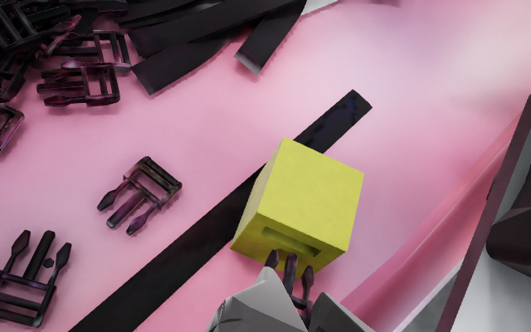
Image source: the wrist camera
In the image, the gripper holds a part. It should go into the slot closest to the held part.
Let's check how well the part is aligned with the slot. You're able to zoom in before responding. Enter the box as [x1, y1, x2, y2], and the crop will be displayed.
[240, 192, 380, 332]
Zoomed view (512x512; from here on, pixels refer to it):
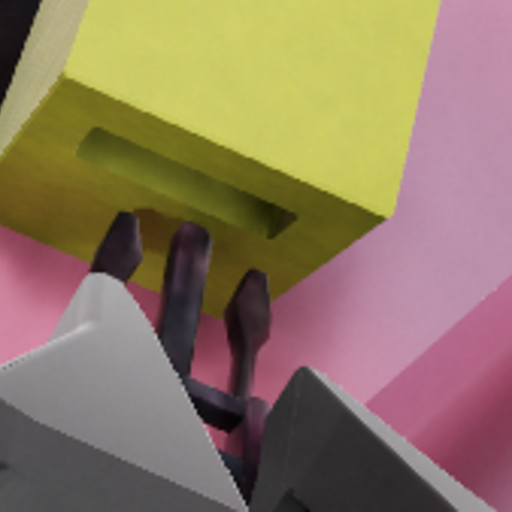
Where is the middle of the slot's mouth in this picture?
(184, 184)
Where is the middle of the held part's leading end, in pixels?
(193, 231)
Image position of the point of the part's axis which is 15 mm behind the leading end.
(174, 337)
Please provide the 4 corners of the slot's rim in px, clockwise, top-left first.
(94, 125), (301, 216), (270, 241), (70, 154)
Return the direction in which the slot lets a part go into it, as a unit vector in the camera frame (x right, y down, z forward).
[0.29, -0.78, 0.56]
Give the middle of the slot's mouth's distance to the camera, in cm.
19.5 cm
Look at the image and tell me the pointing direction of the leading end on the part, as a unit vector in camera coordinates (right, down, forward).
[0.18, -0.61, 0.77]
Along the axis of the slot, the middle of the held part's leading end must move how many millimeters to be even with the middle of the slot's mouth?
1.2 mm
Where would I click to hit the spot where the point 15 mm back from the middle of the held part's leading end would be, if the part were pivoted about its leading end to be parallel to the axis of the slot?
(158, 352)
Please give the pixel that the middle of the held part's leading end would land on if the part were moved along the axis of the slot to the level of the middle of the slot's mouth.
(196, 222)
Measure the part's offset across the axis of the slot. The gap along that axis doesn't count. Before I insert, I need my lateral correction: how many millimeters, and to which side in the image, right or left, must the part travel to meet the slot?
2.4 mm, left
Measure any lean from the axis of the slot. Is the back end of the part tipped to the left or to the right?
right
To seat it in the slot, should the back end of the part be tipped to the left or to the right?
left
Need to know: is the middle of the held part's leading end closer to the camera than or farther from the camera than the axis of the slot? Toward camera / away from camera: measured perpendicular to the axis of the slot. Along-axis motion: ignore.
farther
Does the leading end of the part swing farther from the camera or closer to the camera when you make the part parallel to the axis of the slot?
closer
